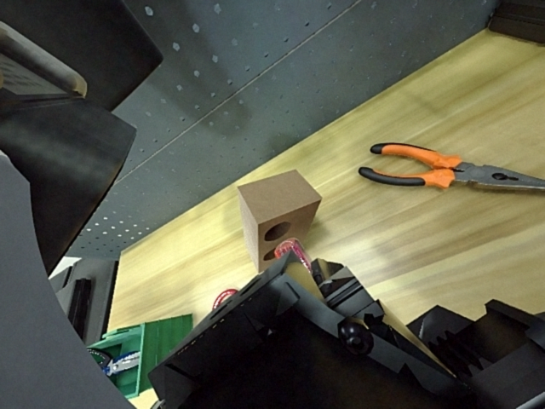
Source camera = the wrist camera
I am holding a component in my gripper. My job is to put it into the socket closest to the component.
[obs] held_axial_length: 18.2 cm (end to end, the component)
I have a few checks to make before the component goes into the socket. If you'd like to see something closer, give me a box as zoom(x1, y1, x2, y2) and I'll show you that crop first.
zoom(220, 200, 320, 300)
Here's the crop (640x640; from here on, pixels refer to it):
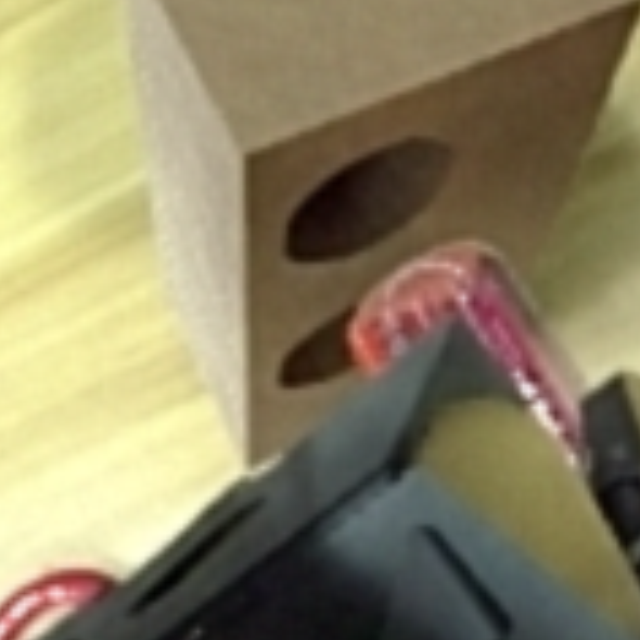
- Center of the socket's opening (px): [371, 202]
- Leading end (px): [417, 285]
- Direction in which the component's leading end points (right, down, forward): [-0.47, -0.69, 0.56]
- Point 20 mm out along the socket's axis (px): [447, 328]
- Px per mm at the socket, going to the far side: 3.1
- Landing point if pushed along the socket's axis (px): [365, 200]
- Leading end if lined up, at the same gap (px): [422, 287]

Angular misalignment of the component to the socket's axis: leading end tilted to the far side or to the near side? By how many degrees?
0°

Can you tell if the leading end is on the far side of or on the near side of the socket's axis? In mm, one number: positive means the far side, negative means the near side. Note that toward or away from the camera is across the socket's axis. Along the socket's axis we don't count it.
-1.7

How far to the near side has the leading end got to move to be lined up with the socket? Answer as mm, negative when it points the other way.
-1.7

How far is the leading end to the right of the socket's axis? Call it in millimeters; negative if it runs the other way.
-0.5
